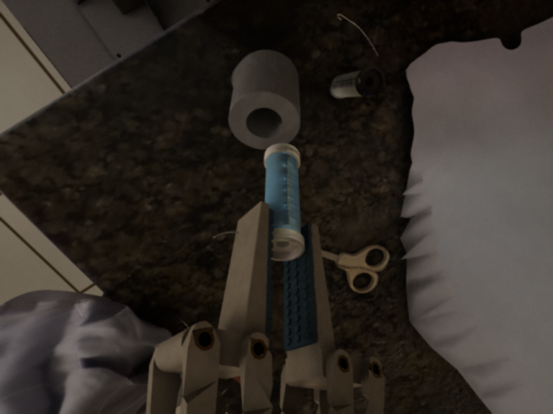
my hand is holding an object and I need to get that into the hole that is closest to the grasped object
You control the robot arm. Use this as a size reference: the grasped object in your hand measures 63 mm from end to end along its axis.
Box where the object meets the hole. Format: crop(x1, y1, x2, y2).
crop(140, 50, 400, 310)
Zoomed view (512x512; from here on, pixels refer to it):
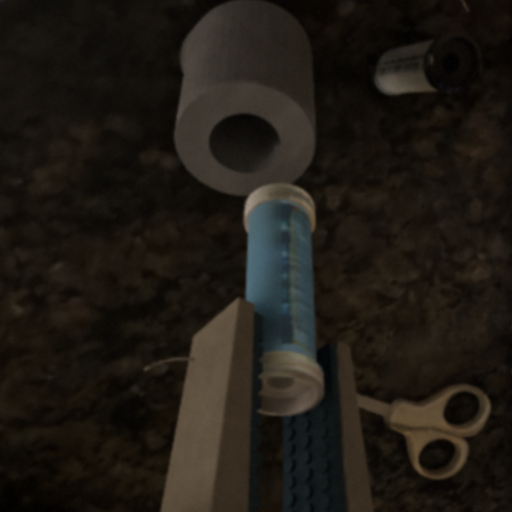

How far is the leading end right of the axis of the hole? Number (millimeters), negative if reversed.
11.1

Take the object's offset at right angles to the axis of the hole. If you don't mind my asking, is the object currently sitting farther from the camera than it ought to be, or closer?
closer

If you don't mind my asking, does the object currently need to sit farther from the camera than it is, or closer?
farther
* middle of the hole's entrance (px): (245, 144)
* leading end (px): (280, 209)
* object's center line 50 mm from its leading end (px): (280, 356)
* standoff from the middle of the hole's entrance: 30.8 mm
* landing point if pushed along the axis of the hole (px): (280, 140)
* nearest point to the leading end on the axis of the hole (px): (241, 213)
